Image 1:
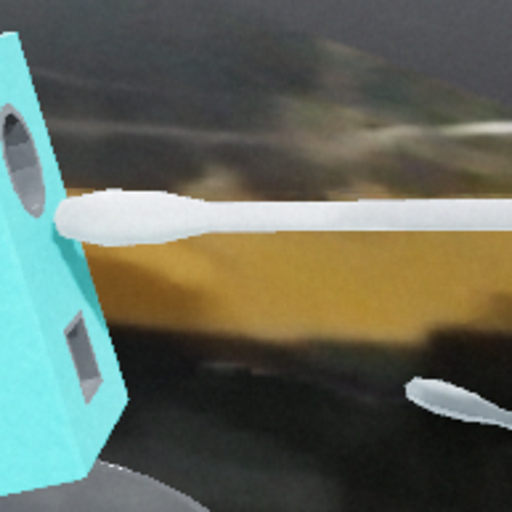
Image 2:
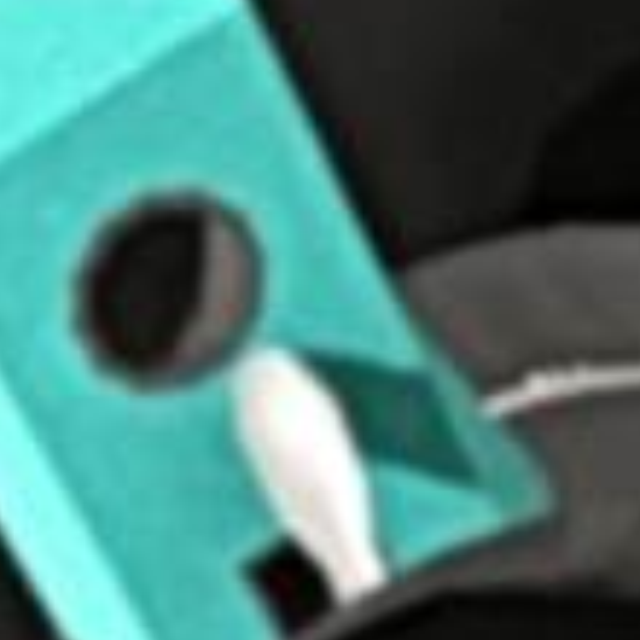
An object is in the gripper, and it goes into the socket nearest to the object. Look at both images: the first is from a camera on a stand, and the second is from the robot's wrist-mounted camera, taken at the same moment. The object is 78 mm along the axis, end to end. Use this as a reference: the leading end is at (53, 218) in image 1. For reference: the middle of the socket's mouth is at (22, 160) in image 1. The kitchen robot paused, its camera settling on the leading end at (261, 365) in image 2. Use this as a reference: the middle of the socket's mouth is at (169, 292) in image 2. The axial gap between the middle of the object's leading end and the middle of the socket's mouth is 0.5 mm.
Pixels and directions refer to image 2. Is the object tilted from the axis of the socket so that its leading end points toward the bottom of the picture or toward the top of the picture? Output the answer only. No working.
Up
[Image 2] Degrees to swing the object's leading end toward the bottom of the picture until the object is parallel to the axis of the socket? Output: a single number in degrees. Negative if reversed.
16
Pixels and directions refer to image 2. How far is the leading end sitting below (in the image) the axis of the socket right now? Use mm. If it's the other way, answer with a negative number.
4.4
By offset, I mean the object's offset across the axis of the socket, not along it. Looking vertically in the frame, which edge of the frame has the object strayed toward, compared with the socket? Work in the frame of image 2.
The bottom edge
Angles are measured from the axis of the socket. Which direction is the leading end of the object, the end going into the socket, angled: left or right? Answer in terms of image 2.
right
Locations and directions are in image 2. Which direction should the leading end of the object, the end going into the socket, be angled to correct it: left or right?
left
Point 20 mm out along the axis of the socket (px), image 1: (239, 100)
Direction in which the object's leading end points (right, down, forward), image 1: [-0.87, -0.01, 0.48]
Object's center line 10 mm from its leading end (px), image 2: (314, 481)
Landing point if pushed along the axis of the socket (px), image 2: (257, 363)
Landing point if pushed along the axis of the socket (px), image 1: (49, 219)
